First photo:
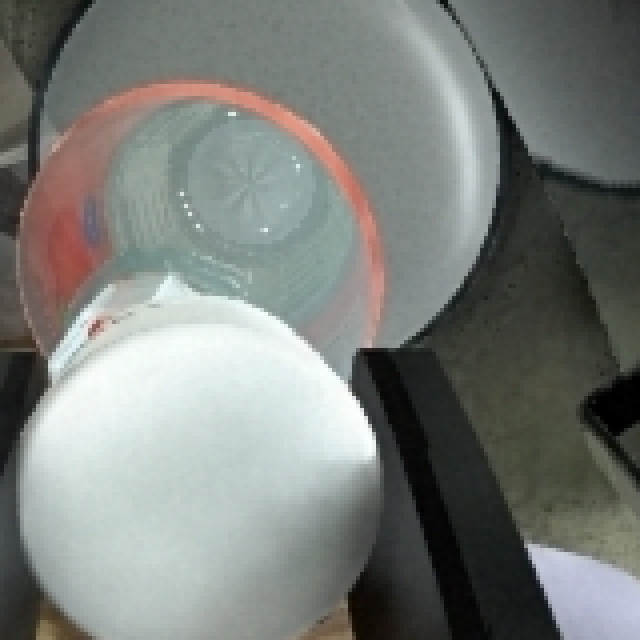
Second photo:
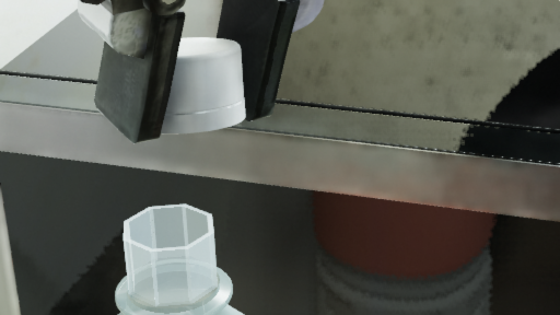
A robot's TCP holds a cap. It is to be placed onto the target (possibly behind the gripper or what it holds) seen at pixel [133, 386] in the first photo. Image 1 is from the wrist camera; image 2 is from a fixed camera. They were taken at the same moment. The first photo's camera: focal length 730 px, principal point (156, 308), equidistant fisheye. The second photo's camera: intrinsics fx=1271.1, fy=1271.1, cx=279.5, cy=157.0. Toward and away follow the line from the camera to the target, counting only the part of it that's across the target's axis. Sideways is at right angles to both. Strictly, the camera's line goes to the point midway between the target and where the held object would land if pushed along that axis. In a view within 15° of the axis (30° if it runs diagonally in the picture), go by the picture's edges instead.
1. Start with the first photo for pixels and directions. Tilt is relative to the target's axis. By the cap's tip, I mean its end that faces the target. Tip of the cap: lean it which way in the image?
Right

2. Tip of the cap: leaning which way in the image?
Left

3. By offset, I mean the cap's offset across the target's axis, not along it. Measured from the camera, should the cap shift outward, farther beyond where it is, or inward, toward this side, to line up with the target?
Outward

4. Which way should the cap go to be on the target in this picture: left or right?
left

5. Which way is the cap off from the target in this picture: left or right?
right

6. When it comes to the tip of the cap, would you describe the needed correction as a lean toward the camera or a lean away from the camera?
Toward

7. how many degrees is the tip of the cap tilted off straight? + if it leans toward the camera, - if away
-12°
